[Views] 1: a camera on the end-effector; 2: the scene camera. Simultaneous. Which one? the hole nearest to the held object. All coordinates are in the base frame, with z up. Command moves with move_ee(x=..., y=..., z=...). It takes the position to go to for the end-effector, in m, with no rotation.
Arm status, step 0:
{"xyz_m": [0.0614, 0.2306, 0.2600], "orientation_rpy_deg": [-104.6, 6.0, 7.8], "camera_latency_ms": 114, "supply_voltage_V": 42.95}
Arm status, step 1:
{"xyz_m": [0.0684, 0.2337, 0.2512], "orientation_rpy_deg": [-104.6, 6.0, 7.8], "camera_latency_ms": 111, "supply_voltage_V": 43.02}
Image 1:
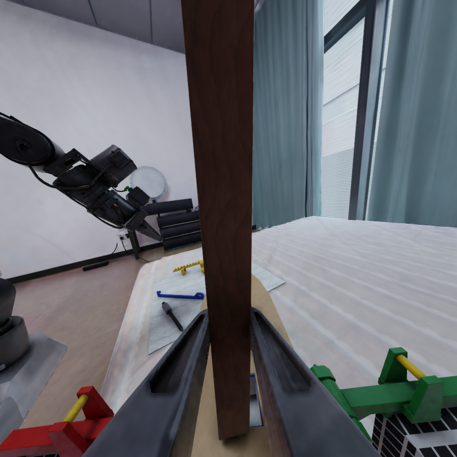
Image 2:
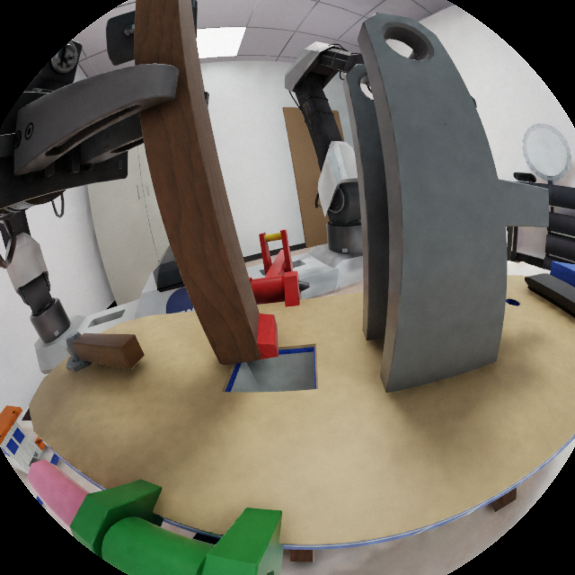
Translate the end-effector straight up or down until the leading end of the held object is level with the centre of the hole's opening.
move_ee(x=0.0684, y=0.2337, z=0.2481)

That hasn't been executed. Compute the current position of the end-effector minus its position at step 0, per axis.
[0.0070, 0.0031, -0.0088]

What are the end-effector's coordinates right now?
[0.0684, 0.2337, 0.2512]
